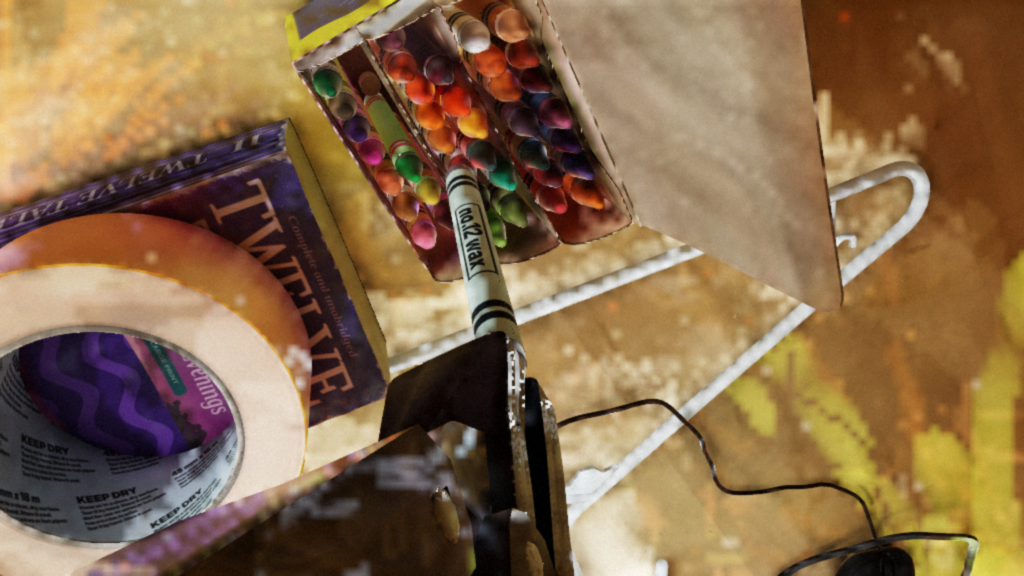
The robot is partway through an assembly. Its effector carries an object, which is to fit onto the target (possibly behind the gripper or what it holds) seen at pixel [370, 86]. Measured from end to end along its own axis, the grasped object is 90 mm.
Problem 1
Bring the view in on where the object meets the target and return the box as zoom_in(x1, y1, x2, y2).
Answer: zoom_in(310, 40, 530, 260)
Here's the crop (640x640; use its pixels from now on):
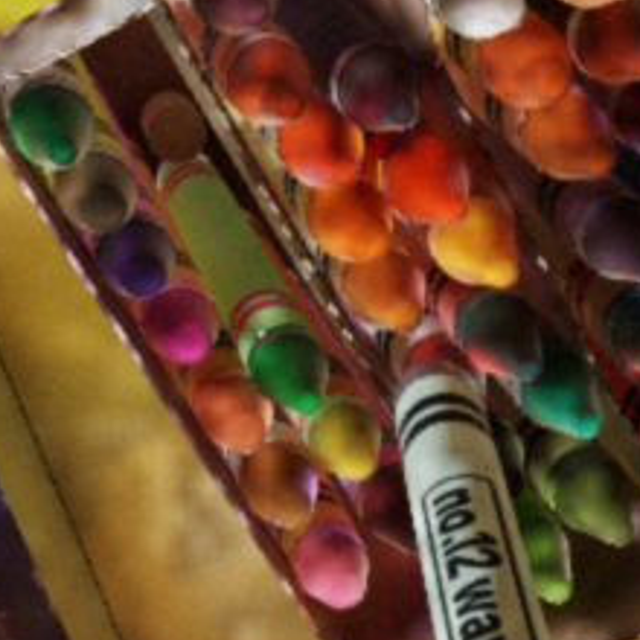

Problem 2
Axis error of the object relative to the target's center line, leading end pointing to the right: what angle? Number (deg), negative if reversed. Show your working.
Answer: Leading end at (435, 398)
30 mm back along its center line: (471, 549)
If it were straight, that would be at (524, 524)
The difference has a component of 52.4 px to the left
At about 12.63 px/mm, that's 52.4 / 12.63 = 4.1 mm
Its rear end leans asin(4.1 / 30) = 8° that way, so its leading end points to the right
Answer: 8

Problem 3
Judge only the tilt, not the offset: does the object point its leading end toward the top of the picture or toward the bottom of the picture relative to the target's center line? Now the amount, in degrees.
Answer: up, 3 degrees

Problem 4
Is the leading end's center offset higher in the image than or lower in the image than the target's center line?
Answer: lower
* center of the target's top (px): (177, 134)
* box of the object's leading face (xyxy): [392, 358, 478, 438]
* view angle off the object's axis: 23 degrees
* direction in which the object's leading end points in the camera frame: [-0.15, -0.51, 0.84]
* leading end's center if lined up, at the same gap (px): (318, 380)
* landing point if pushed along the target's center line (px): (261, 150)
